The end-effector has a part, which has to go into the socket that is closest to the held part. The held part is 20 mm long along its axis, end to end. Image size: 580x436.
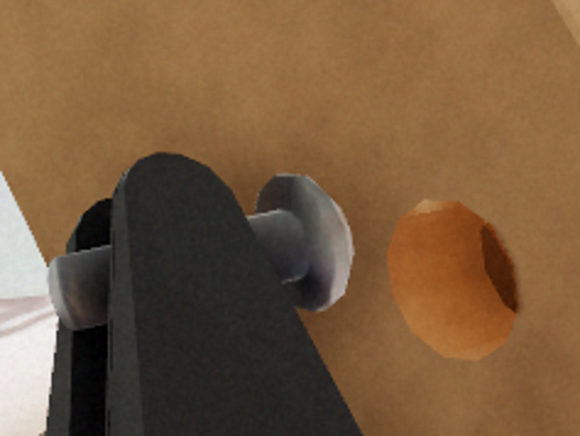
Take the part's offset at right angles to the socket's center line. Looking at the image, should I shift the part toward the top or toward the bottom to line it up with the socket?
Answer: Shift it toward the bottom of the image.

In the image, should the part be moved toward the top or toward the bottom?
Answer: Bottom

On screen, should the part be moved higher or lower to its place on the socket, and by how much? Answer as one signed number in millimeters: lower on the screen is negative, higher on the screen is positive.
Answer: -5 mm

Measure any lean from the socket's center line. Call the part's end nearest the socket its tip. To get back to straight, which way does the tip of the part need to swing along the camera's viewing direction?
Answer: Away from the camera

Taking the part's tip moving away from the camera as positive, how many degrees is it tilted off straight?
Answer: -12°
